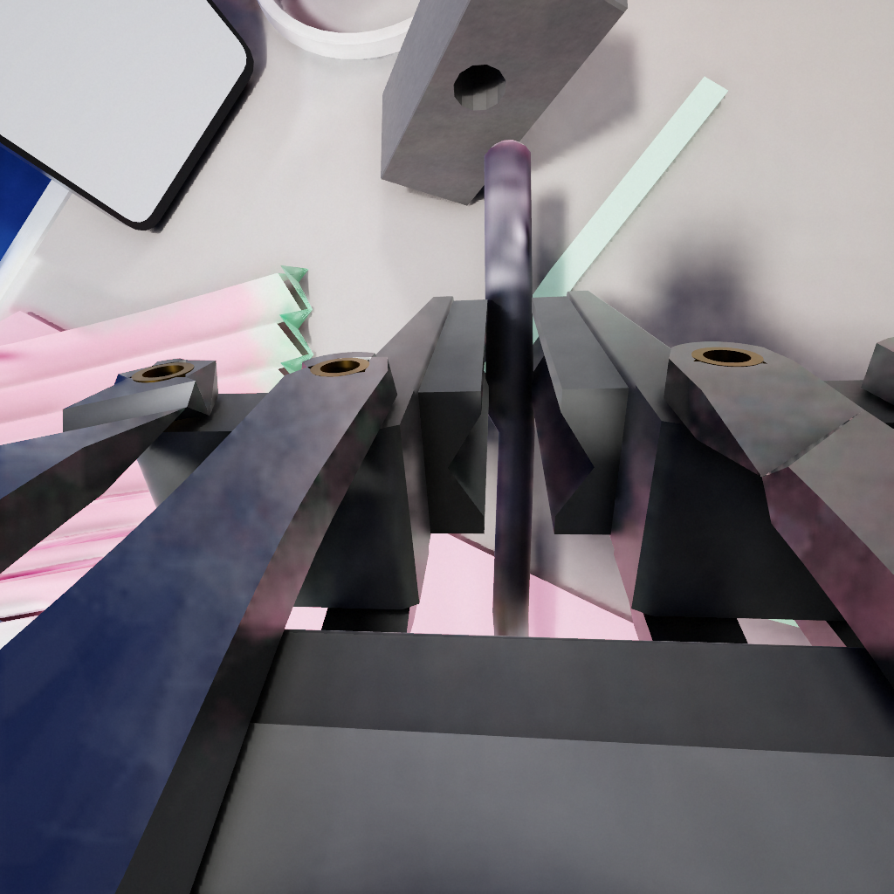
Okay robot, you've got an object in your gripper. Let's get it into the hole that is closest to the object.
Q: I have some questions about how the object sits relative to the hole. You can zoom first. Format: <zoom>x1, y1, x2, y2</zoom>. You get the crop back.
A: <zoom>300, 40, 610, 350</zoom>
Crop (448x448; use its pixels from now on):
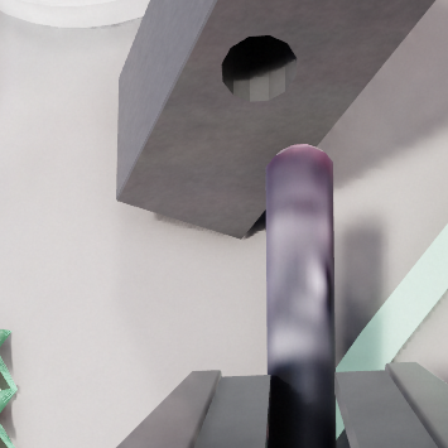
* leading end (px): (299, 159)
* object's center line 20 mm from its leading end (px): (299, 280)
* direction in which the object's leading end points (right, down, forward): [0.00, -1.00, 0.04]
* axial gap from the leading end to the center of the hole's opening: 17.6 mm
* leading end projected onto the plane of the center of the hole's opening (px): (297, 63)
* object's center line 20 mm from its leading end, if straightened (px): (301, 272)
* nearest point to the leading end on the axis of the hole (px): (260, 164)
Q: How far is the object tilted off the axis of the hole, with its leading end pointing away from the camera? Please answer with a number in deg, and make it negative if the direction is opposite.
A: -6.3
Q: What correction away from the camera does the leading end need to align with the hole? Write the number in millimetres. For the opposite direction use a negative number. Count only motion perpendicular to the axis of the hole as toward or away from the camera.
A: 0.5
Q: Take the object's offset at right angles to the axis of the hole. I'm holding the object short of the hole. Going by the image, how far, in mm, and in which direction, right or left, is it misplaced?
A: 6.4 mm, right
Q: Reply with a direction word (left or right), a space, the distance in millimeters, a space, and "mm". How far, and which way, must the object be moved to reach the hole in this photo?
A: left 6.4 mm
